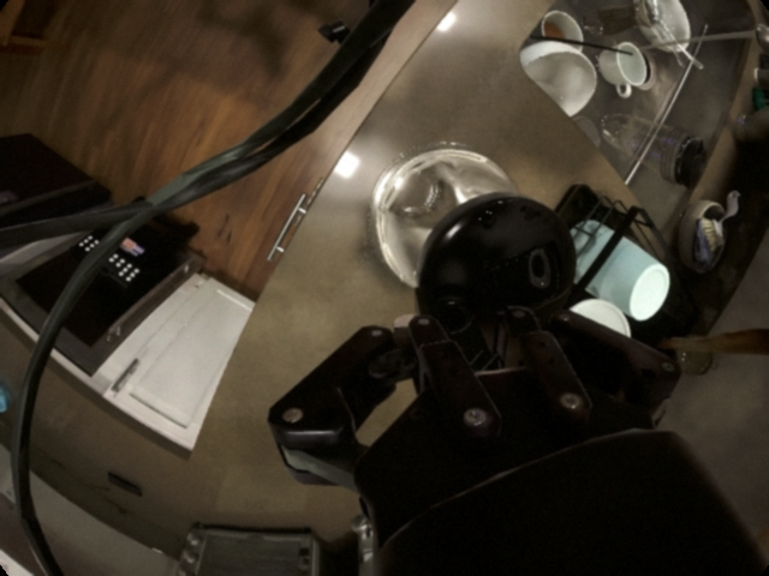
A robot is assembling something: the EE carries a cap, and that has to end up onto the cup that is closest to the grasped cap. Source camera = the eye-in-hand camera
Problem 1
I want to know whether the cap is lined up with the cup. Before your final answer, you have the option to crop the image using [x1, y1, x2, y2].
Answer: [270, 110, 650, 490]
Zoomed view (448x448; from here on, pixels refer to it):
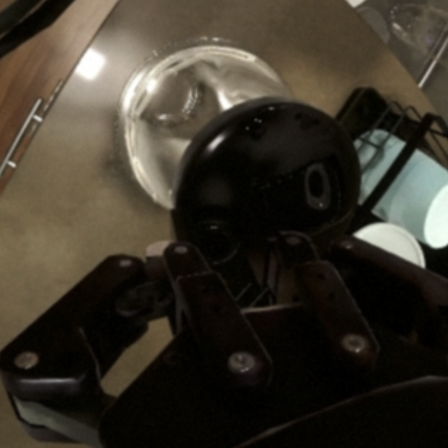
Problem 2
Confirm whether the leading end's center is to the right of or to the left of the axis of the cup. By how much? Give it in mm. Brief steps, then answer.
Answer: Leading end at [267, 192], cup at [223, 144]
Gap along the axis ≈ 9.9 mm
Pushed straight on, it lands at [260, 185]
Its miss has a component of 41.2 px to the right
Scale that way ≈ 1.86 px/mm
Offset = 41.2 / 1.86 = 22.2 mm
Final answer: right, 22.2 mm
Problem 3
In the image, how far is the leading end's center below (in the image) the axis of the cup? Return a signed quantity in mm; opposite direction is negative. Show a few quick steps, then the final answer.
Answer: Leading end at [267, 192], cup at [223, 144]
Gap along the axis ≈ 9.9 mm
Pushed straight on, it lands at [260, 185]
Its miss has a component of 41.4 px toward the bottom of the picture
Scale that way ≈ 1.9 px/mm
Offset = 41.4 / 1.9 = 21.8 mm
Final answer: 21.8
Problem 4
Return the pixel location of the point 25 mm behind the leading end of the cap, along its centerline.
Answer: [286, 217]
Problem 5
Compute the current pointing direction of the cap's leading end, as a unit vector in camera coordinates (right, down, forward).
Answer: [-0.05, -0.48, 0.88]
